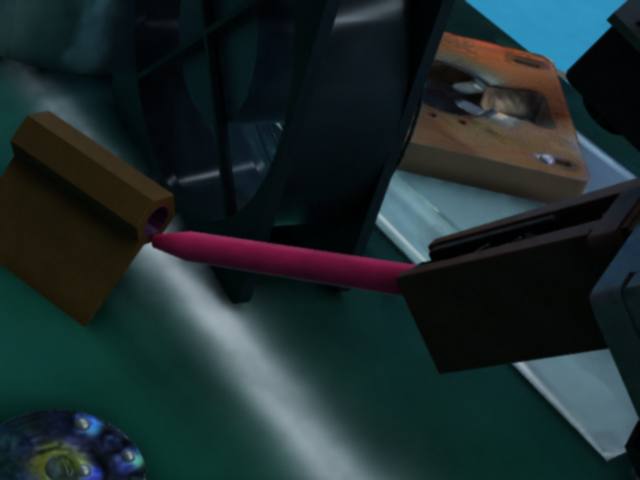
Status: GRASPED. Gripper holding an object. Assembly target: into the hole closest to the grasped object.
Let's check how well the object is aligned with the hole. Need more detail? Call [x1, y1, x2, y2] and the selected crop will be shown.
[90, 120, 270, 300]
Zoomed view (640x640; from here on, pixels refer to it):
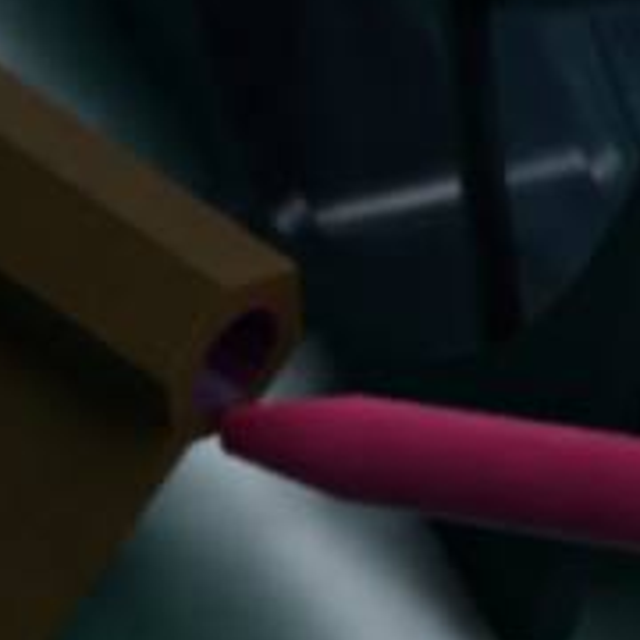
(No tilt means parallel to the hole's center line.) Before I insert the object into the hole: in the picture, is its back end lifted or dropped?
Lifted
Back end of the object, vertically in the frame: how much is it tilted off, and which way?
21°, up
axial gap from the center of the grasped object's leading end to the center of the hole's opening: 1.7 mm
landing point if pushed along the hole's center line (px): x=217, y=419
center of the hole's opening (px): x=236, y=358
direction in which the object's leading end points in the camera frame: [-0.87, -0.12, 0.48]
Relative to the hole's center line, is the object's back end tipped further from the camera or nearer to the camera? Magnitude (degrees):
12 deg nearer
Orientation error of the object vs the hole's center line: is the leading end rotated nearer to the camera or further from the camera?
further
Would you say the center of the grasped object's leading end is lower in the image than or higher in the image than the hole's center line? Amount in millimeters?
4.8 mm lower
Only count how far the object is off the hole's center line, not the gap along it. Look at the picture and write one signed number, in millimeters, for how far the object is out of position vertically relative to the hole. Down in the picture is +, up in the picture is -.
+4.8 mm
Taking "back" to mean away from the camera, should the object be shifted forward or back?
forward
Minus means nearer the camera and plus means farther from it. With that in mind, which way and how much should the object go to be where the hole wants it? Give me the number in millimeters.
-3.3 mm
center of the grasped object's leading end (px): x=233, y=430
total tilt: 24 deg
